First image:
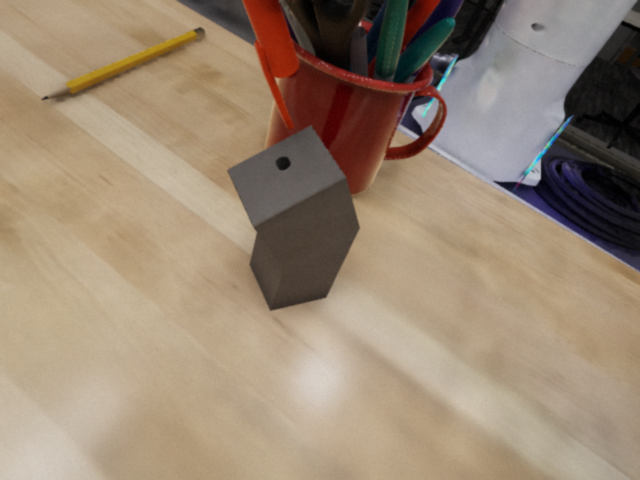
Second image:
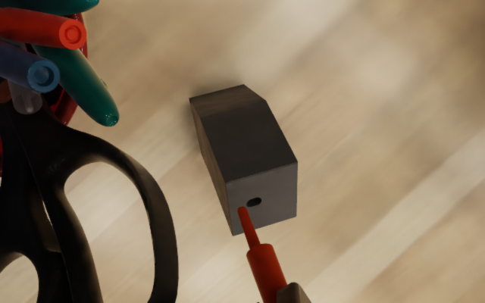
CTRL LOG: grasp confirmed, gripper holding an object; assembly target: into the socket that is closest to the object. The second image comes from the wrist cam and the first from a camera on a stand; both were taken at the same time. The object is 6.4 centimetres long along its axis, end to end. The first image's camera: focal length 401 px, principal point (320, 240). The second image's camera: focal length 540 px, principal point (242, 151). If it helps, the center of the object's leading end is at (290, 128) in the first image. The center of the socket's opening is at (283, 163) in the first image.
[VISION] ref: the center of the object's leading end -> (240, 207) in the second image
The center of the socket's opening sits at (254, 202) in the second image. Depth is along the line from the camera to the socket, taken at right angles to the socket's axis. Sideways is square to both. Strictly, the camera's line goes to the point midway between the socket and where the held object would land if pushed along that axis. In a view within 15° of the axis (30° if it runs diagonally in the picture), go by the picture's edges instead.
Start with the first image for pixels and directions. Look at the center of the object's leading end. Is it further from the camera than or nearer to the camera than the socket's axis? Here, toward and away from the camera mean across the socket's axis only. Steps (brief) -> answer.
The first image: leading end at (290, 128), socket at (283, 163)
The second image: leading end at (240, 207), socket at (254, 202)
Let g be the gap along the axis, d the offset away from the first image's camera, and s the offset to the right in the first image
s ≈ 7.5 mm
In the first image it looks 9.9 mm out along the axis: 0.67 g + 0.74 d - 0.03 s = 9.9
In the second image it looks 0.1 mm out along the axis: 0.82 g - 0.16 d - 0.55 s = 0.1
Solving: g = 6.6 mm, d = 7.7 mm
Final answer: further
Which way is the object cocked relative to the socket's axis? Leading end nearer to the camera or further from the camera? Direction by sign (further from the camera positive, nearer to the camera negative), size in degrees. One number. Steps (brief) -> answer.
Leading end at (290, 128)
30 mm back along its center line: (261, 55)
If it were straight, that would be at (262, 56)
The difference has a component of 1.2 px further from the camera
At about 2.15 px/mm, that's 1.2 / 2.15 = 0.6 mm
Its back end leans asin(0.6 / 30) = 1° that way, so its leading end points nearer to the camera
Final answer: -1
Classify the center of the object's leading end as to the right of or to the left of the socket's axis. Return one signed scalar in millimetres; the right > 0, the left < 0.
7.5
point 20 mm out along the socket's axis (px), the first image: (264, 124)
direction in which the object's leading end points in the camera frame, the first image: [0.22, 0.47, 0.86]
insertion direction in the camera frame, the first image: [0.22, 0.45, 0.86]
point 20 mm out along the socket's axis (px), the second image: (271, 243)
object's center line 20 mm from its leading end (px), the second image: (257, 252)
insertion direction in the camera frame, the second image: [-0.31, -0.70, 0.64]
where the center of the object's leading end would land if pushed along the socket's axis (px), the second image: (235, 194)
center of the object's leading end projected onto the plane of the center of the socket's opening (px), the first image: (295, 140)
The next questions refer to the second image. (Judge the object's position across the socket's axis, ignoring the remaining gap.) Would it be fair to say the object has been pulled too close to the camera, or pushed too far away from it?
pulled
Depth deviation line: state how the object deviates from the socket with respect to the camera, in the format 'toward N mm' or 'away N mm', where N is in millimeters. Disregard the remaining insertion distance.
toward 9.3 mm
